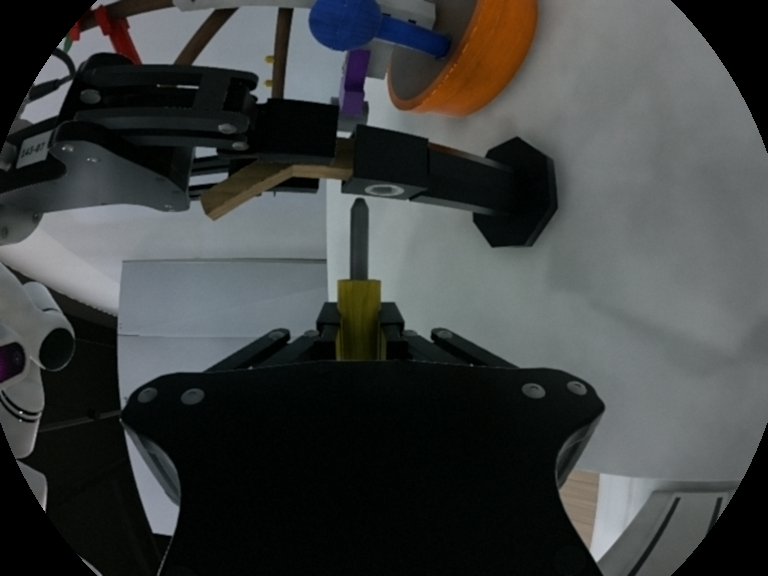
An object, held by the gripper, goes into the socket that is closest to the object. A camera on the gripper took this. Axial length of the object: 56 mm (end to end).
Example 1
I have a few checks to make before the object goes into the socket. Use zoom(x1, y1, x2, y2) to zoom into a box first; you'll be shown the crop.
zoom(290, 170, 410, 290)
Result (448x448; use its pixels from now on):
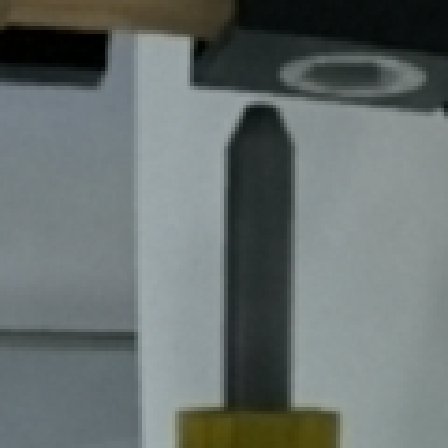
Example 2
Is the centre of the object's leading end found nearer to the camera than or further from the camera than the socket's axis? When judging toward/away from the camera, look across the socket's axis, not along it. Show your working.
Leading end at (261, 105), socket at (352, 76)
Gap along the axis ≈ 4.1 mm
Pushed straight in, it lands at (262, 63)
Its miss has a component of 11.0 px nearer to the camera
Scale that way ≈ 3.02 px/mm
Offset = 11.0 / 3.02 = 3.6 mm
Answer: Nearer
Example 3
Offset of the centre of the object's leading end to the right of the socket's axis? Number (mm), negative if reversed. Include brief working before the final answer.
Leading end at (261, 105), socket at (352, 76)
Gap along the axis ≈ 4.1 mm
Pushed straight in, it lands at (262, 63)
Its miss has a component of 89.9 px to the left
Scale that way ≈ 10.59 px/mm
Offset = 89.9 / 10.59 = 8.5 mm
Answer: -8.5
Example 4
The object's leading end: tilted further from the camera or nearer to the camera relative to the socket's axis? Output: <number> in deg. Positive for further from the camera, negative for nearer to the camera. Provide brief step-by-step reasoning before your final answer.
If it were straight, the object would be seen about 75° from end-on
It's seen about 76° from end-on
Its rear end leans 76 - 75 = 1° further from the camera, so its leading end points nearer to the camera
Answer: -1
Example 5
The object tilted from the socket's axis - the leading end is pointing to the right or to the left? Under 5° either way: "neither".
neither
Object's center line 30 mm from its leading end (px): (257, 430)
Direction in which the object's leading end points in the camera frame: [0.01, -1.00, -0.08]
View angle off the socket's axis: 73°
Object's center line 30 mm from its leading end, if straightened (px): (250, 430)
